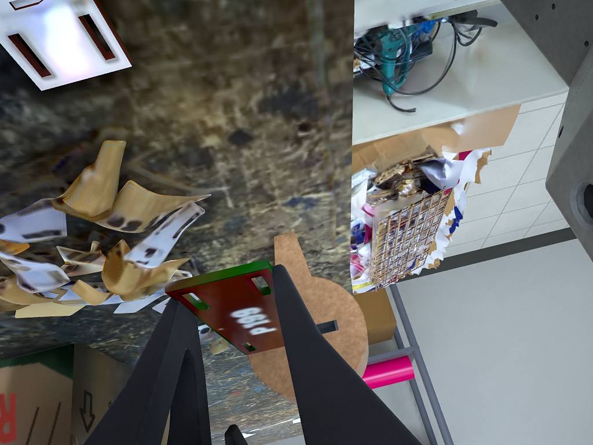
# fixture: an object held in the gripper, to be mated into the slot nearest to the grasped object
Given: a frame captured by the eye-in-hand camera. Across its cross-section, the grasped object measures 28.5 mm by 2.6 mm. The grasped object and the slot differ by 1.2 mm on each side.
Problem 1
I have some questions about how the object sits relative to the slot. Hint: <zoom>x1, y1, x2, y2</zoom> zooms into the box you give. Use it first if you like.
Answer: <zoom>180, 240, 360, 420</zoom>
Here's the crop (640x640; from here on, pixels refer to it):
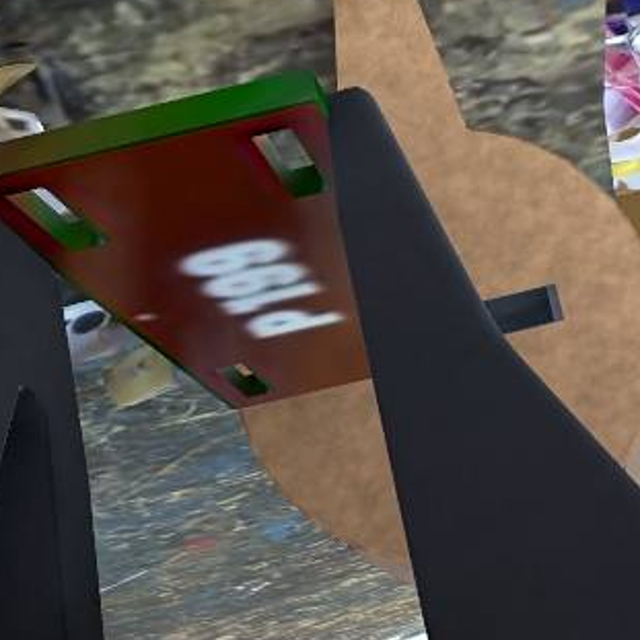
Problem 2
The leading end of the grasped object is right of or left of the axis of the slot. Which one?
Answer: Left
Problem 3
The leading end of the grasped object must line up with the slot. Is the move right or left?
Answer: Right
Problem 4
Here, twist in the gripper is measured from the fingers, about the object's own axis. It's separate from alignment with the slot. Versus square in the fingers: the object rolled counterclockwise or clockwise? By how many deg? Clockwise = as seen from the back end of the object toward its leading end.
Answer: Clockwise, 2°
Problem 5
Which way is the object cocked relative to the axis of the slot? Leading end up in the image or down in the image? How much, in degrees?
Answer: Up, 1°
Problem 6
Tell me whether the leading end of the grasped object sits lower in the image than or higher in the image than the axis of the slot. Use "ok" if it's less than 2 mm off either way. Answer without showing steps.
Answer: Lower
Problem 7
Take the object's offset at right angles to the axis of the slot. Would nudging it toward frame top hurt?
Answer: No
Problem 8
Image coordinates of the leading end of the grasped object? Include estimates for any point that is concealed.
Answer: (346, 373)
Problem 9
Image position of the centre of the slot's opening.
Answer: (442, 330)
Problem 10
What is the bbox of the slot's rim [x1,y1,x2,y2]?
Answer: [332, 287, 554, 374]
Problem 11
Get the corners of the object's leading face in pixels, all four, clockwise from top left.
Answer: (230, 388), (460, 335), (464, 357), (232, 410)
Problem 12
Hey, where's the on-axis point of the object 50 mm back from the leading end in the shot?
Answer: (235, 248)
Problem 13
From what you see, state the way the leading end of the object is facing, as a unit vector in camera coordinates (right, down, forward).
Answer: [0.17, 0.47, 0.86]
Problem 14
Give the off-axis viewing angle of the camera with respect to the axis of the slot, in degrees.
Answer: 17°
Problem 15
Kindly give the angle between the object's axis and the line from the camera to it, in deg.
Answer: 18°
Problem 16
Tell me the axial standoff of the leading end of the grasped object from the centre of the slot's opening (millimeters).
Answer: 29.0 mm
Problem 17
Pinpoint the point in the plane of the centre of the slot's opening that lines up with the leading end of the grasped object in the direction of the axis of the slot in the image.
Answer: (390, 424)
